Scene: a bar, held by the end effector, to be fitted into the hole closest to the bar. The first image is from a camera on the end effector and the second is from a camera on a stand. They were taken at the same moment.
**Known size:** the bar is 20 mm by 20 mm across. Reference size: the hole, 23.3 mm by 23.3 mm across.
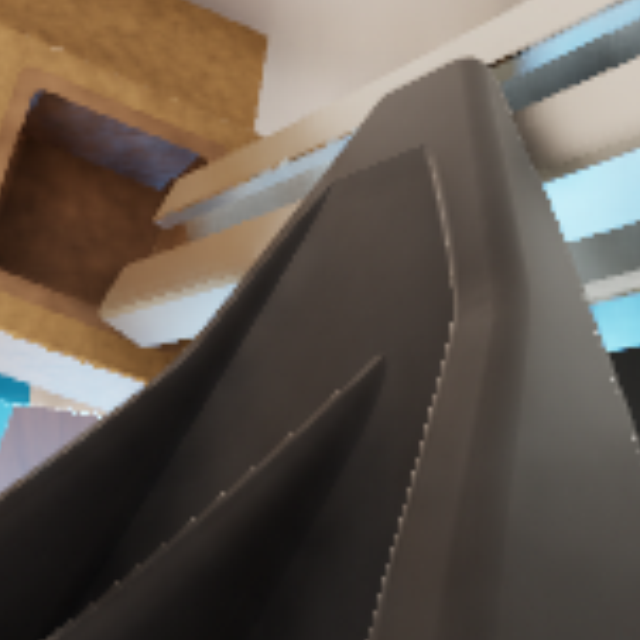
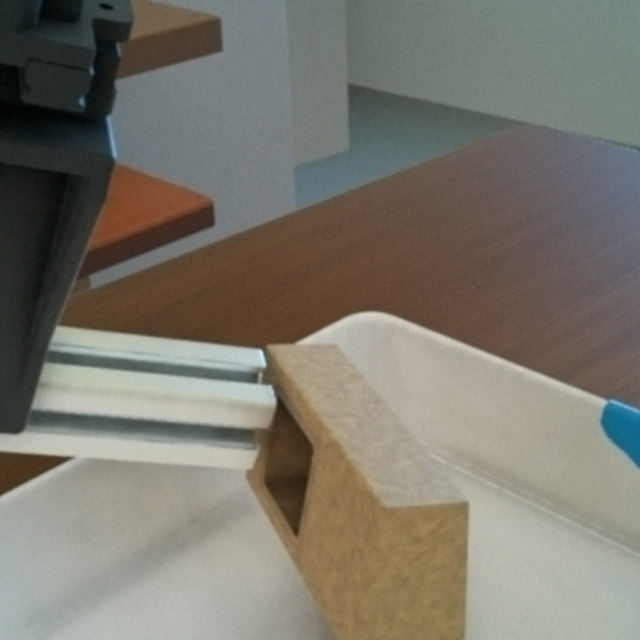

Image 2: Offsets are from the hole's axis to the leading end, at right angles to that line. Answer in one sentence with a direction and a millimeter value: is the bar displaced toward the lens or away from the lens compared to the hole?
It is displaced 8.8 mm away from the lens.
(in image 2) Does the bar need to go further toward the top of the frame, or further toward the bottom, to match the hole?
Further toward the bottom
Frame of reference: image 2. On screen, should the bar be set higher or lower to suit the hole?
lower
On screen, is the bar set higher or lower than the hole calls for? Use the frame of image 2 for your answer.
higher
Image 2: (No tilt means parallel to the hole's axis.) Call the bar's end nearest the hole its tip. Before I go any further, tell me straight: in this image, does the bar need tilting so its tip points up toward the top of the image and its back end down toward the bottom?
Yes
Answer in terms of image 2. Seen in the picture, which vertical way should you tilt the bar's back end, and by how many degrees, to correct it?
Down, 7.3°
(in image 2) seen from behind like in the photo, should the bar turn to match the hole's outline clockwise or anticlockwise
anticlockwise
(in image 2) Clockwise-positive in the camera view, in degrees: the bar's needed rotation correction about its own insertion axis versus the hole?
-13.5°
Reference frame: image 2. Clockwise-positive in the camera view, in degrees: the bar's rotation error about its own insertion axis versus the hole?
13.5°
